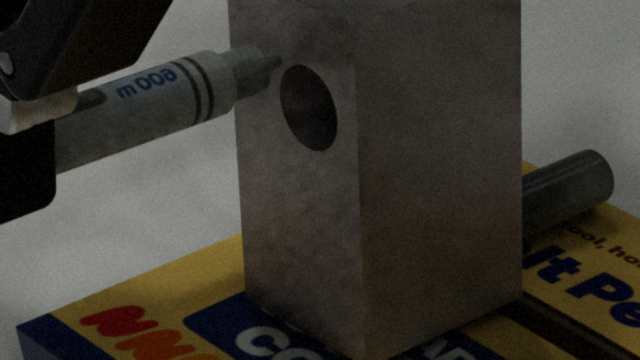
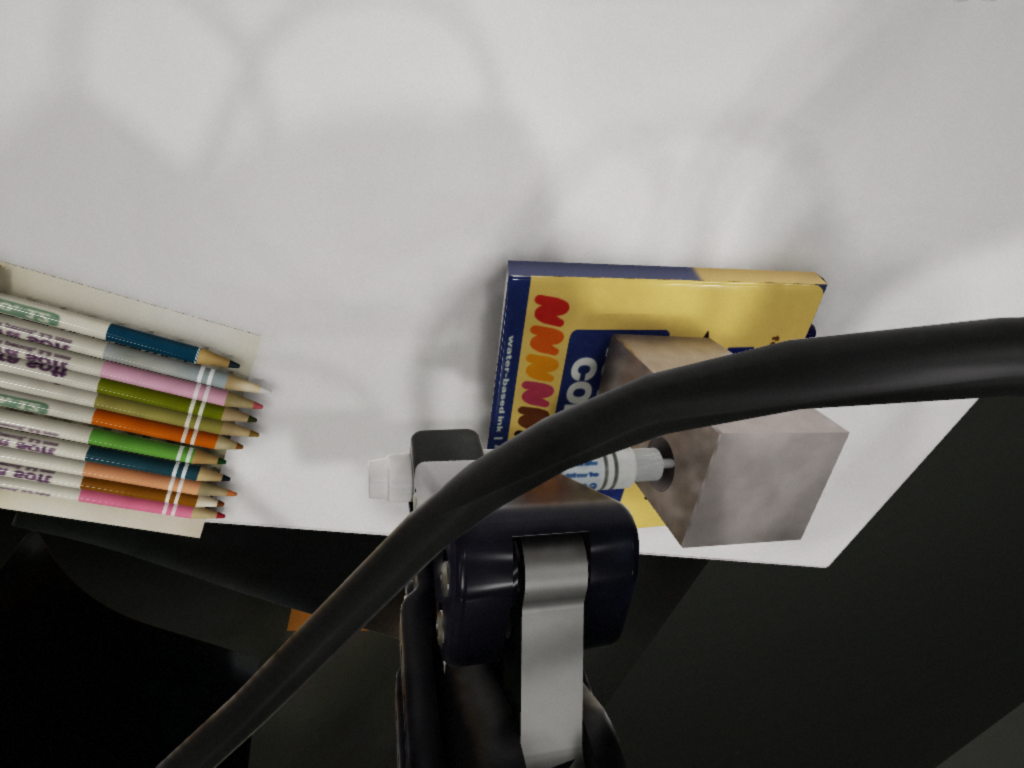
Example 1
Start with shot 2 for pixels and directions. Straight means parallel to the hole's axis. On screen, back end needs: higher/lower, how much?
Higher, 2°
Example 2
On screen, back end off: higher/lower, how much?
Lower, 2°
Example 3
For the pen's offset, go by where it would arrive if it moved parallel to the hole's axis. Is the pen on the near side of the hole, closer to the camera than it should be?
Yes
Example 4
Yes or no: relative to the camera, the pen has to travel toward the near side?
No
